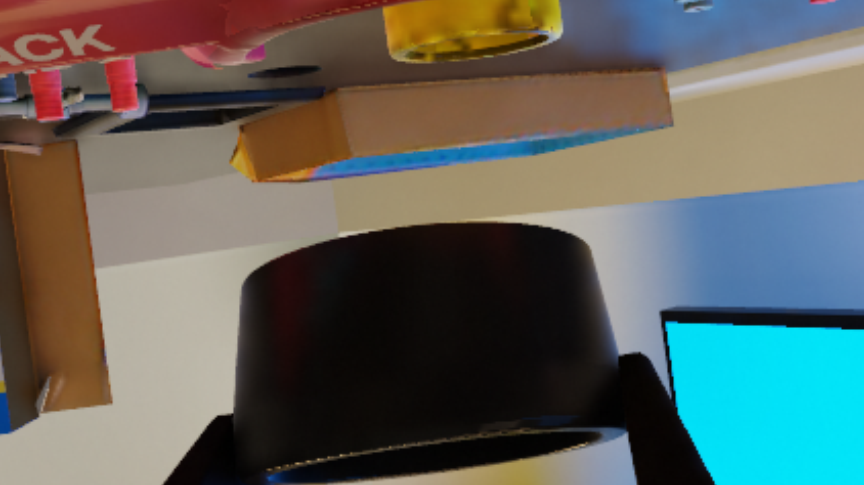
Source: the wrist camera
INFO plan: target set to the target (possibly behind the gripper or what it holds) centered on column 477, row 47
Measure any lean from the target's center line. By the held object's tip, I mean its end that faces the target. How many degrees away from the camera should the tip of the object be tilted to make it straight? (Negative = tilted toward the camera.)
-19°

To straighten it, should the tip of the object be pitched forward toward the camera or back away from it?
The tip should be pitched forward toward the camera.

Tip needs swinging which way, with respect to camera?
Toward the camera.

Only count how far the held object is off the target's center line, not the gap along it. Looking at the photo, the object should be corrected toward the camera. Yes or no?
Yes

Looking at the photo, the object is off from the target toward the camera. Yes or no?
No

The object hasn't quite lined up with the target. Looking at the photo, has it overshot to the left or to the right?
It has overshot to the left.

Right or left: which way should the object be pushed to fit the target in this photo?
It should be pushed to the right.
